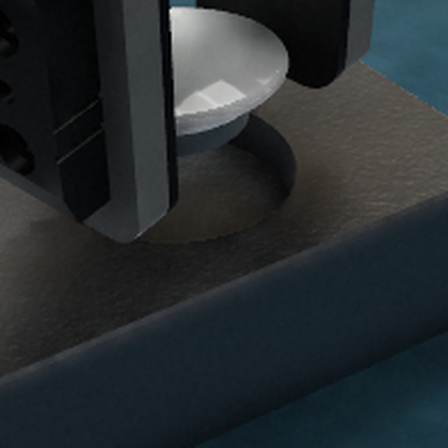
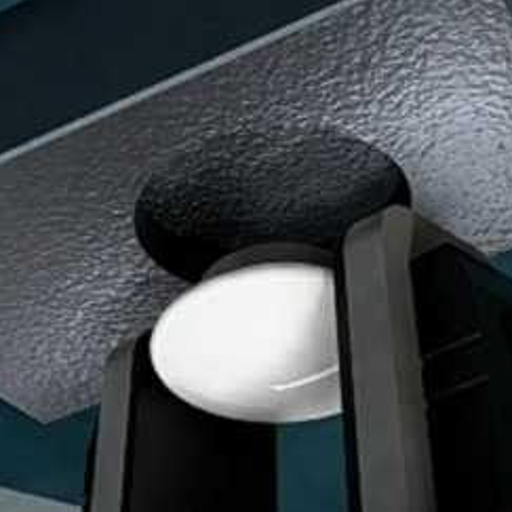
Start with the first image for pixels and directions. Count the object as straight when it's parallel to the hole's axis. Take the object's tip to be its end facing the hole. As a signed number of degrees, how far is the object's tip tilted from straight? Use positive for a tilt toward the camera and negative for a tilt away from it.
+3°

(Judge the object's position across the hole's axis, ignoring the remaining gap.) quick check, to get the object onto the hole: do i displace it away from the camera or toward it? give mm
away from the camera, 2.6 mm

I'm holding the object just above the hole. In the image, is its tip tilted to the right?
Yes
